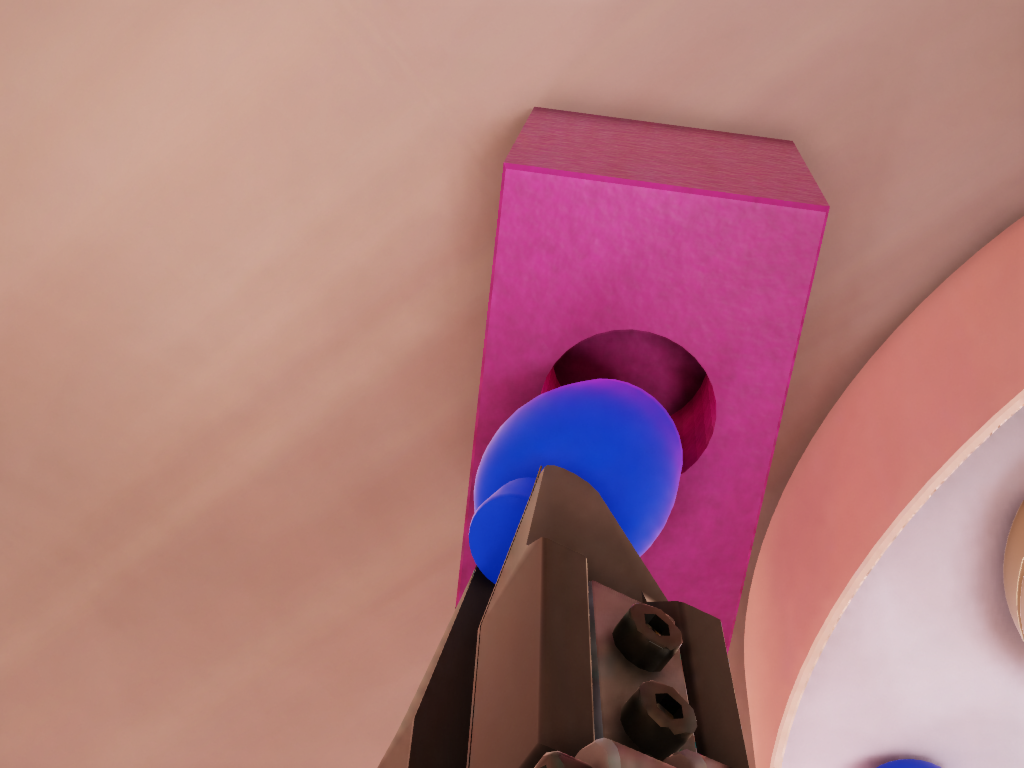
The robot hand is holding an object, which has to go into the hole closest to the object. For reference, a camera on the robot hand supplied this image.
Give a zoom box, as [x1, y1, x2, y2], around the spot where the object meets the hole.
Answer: [380, 270, 790, 680]
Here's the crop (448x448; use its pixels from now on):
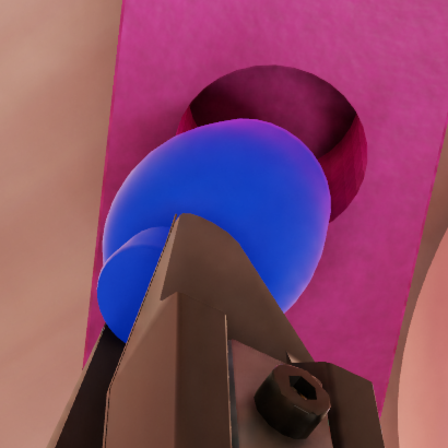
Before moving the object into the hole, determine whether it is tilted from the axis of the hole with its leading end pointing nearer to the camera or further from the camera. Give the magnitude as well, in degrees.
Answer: 8° further
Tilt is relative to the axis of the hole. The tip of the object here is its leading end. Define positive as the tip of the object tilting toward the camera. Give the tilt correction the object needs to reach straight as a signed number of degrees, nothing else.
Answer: 8
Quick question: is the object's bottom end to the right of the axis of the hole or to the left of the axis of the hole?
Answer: Left
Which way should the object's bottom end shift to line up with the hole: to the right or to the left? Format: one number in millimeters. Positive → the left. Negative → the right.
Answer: -2
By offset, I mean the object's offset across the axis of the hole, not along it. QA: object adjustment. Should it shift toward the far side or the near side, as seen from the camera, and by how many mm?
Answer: Near side, 4 mm
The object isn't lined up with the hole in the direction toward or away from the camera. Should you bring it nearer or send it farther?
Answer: Nearer
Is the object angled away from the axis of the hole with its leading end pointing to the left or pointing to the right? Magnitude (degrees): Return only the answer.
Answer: 15° right
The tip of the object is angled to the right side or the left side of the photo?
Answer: It is angled to the right side.
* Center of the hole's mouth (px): (270, 155)
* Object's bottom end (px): (252, 195)
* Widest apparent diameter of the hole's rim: 194 px
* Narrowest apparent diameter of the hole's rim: 174 px
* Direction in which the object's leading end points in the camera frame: [0.37, -0.24, 0.90]
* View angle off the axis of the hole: 24°
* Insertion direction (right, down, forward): [0.11, -0.39, 0.91]
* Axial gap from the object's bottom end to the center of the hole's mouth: 5 mm
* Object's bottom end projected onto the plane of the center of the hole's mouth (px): (253, 180)
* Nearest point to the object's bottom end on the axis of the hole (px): (269, 169)
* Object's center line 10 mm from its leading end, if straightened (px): (250, 228)
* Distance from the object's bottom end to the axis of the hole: 5 mm
